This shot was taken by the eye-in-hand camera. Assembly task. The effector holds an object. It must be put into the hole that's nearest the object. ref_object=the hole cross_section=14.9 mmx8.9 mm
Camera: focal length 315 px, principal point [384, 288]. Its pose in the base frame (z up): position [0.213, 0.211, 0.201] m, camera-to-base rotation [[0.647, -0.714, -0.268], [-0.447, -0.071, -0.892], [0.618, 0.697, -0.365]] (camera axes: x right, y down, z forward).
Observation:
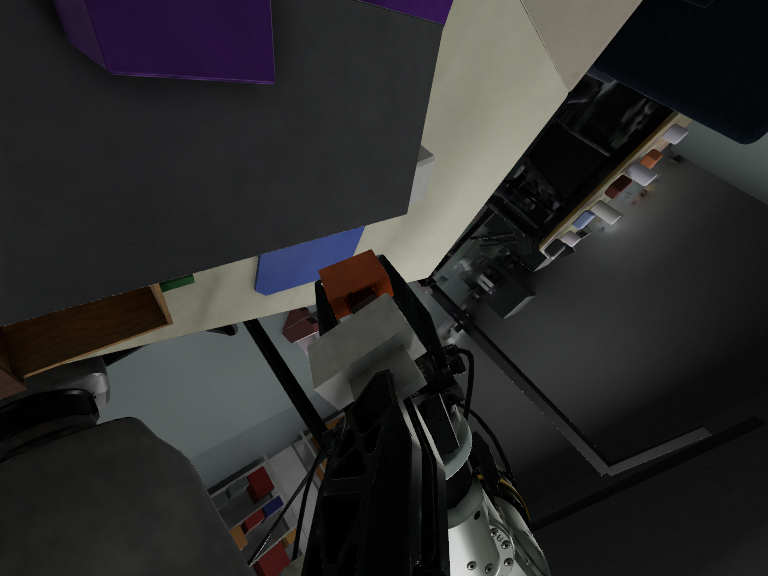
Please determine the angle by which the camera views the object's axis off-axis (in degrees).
35
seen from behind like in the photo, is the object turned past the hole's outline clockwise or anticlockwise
anticlockwise
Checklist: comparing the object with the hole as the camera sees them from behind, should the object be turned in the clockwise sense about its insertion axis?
Yes
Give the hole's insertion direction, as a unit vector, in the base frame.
[0.00, -0.49, -0.87]
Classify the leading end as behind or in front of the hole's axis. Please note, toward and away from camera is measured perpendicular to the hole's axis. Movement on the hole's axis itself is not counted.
behind
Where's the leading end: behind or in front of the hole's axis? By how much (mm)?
2.3 mm behind
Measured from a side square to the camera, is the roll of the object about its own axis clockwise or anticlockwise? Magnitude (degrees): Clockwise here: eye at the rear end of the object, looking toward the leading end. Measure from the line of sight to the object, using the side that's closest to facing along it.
10° anticlockwise
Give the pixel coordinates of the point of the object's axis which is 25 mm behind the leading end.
[379, 333]
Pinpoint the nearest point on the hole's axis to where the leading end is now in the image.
[363, 300]
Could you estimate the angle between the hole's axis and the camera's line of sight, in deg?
41
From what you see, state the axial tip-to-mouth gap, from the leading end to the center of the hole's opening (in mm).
2.1
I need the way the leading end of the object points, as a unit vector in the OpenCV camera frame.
[-0.30, -0.47, 0.83]
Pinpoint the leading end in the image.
[365, 304]
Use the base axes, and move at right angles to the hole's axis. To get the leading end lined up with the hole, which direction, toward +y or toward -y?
+y
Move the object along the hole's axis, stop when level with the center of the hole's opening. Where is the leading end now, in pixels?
[364, 301]
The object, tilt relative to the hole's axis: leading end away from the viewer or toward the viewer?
away
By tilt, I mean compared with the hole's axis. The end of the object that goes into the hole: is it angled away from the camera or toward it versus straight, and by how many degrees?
Away from the camera, 7°
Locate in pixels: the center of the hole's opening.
[362, 298]
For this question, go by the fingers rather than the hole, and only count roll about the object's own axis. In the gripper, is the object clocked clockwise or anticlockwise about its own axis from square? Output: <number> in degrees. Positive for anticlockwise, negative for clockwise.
-1
